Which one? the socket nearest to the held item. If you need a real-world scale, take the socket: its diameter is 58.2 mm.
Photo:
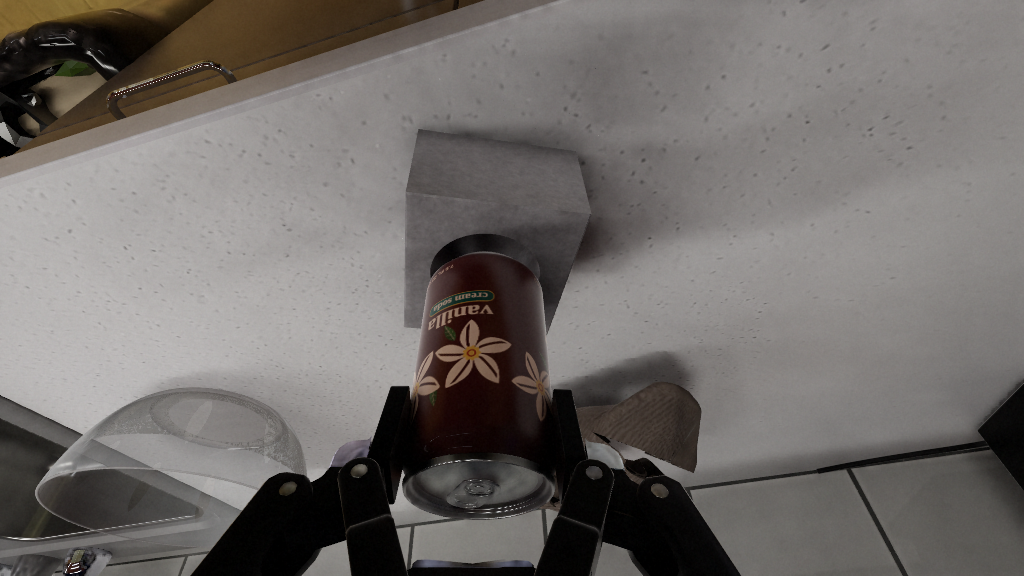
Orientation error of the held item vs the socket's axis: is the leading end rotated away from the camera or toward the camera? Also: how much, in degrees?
1 degree away

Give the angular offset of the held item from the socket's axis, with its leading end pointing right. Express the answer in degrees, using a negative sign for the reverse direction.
+1

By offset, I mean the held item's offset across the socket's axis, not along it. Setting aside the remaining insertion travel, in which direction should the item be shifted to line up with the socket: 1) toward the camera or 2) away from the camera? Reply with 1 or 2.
2

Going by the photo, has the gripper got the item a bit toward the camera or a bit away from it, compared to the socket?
A bit toward the camera, 4.4 mm.

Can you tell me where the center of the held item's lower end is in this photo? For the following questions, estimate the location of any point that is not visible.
(485, 285)

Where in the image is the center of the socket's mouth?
(485, 275)

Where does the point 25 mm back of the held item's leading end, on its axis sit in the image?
(484, 322)

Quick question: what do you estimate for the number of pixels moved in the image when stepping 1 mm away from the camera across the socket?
1.3

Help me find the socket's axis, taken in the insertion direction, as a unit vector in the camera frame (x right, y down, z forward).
[-0.04, -0.73, 0.69]

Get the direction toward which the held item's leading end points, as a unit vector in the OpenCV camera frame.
[-0.02, -0.71, 0.70]

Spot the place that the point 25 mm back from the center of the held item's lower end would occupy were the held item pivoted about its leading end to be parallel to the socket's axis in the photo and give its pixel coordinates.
(485, 323)
